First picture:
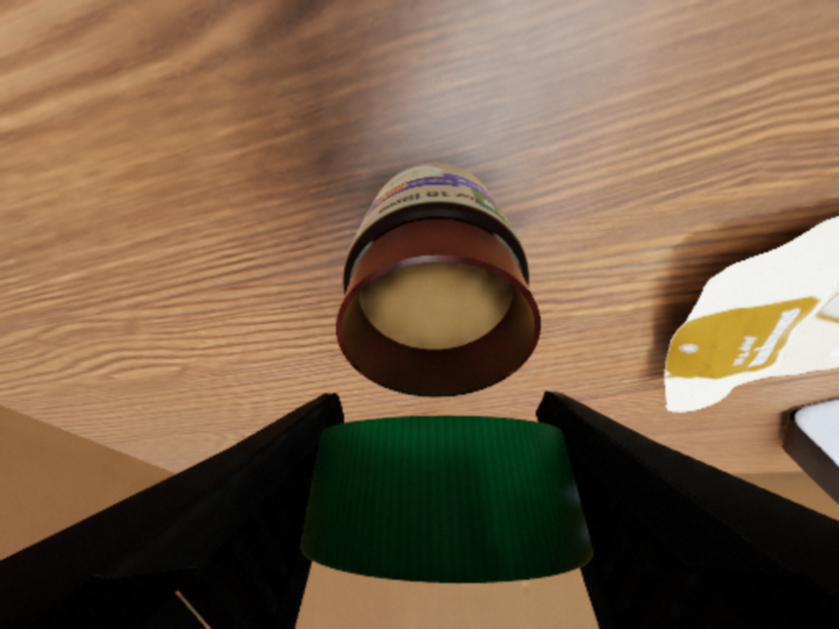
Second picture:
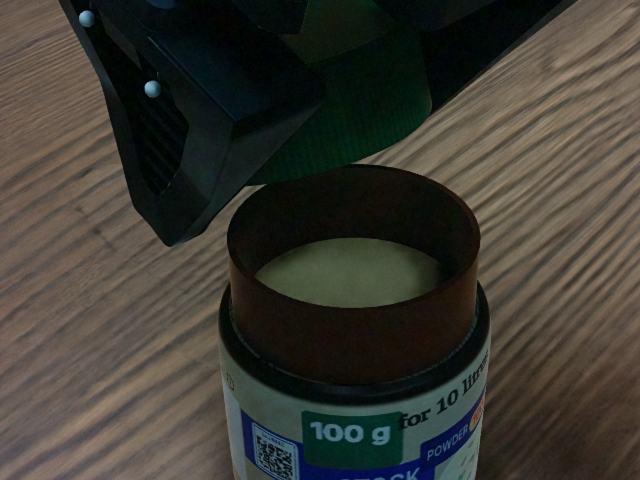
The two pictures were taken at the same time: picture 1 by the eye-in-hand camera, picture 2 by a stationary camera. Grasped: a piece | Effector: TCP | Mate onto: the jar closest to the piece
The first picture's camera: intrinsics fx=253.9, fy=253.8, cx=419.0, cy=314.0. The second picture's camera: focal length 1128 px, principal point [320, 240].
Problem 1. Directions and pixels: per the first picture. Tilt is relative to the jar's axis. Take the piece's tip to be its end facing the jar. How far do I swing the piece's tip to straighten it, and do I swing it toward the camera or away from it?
15°, away from the camera
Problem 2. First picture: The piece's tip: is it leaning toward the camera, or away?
toward
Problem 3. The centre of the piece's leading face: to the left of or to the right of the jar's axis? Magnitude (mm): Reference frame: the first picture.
Left, 0.5 mm
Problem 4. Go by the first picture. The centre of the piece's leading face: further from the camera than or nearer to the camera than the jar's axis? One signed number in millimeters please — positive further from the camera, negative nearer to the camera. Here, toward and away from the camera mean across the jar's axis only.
22.3
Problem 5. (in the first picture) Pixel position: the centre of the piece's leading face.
[438, 438]
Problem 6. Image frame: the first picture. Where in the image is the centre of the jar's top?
[436, 344]
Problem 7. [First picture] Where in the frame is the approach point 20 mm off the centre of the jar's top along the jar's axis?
[438, 407]
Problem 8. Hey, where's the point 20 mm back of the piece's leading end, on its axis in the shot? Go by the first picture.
[441, 524]
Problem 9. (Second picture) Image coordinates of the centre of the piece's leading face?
[289, 128]
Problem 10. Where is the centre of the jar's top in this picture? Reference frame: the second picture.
[353, 231]
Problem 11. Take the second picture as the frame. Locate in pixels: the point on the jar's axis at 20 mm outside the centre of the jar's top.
[353, 159]
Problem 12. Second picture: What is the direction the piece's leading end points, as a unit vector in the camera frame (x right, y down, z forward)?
[0.20, 0.89, 0.41]
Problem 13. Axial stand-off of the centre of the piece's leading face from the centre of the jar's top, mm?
18.1 mm
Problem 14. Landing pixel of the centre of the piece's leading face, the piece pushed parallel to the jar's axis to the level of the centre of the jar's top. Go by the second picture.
[292, 192]
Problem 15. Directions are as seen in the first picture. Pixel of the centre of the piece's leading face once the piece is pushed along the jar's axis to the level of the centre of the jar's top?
[436, 386]
